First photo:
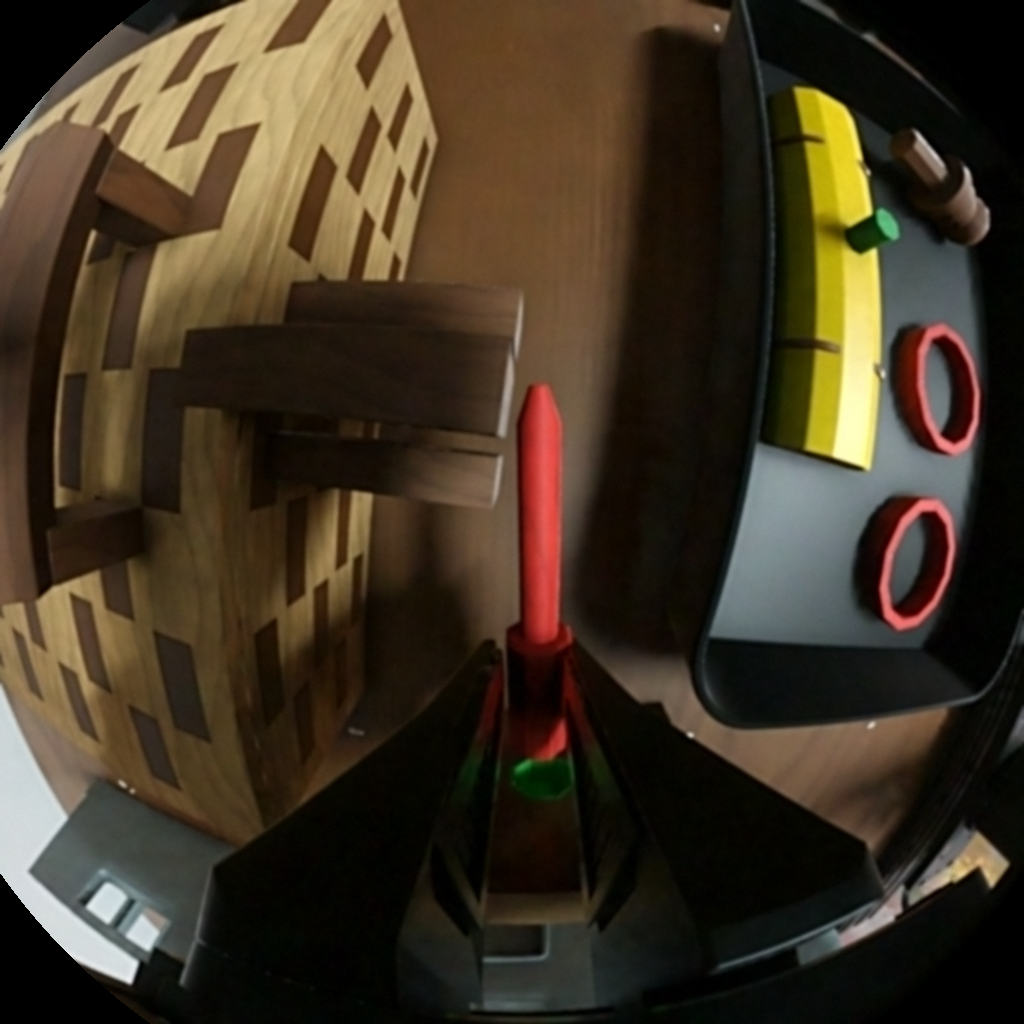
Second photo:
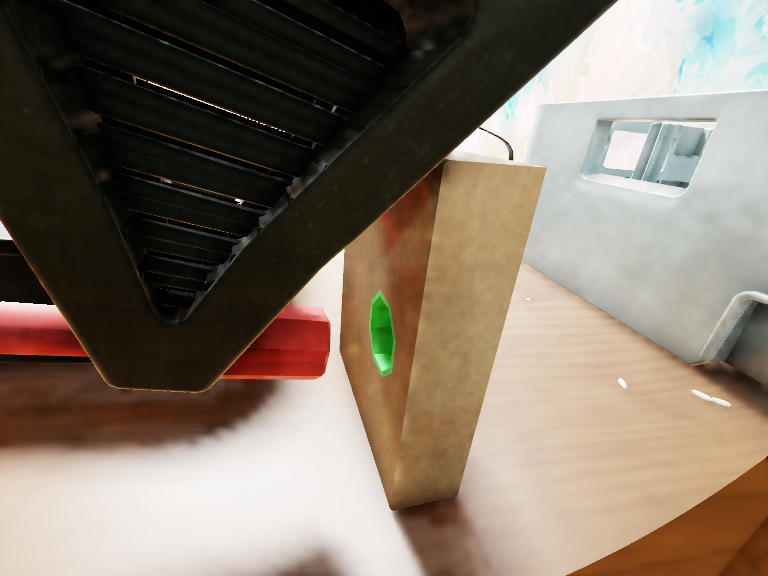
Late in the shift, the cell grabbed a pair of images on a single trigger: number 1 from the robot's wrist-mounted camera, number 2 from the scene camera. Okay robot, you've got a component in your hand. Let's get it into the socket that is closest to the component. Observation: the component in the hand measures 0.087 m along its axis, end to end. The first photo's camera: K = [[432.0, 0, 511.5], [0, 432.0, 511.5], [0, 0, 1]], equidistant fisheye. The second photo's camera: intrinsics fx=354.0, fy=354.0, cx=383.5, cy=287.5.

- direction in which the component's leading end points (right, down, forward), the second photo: [0.92, 0.11, 0.38]
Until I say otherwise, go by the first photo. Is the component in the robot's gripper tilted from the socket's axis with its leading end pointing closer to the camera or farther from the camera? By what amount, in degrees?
farther, 10°
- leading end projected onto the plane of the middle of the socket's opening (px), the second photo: [383, 338]
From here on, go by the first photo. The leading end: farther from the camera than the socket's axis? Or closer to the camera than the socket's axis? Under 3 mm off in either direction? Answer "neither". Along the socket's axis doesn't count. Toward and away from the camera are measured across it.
neither
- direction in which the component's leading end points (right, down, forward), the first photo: [0.02, 0.95, 0.32]
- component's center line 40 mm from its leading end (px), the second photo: [86, 331]
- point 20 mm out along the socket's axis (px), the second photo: [289, 341]
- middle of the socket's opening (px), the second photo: [380, 333]
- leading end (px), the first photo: [536, 741]
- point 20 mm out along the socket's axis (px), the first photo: [545, 721]
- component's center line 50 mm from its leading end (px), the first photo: [538, 575]
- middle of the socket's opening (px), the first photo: [543, 776]
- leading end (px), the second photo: [322, 343]
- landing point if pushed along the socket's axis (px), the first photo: [535, 776]
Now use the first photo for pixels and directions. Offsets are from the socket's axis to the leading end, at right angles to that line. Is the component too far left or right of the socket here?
left
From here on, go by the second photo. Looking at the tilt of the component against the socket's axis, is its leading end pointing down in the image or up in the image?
down
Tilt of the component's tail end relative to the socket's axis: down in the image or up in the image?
up
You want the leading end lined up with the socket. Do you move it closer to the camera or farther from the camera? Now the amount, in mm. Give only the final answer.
farther, 1.8 mm
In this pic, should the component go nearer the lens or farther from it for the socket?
Farther
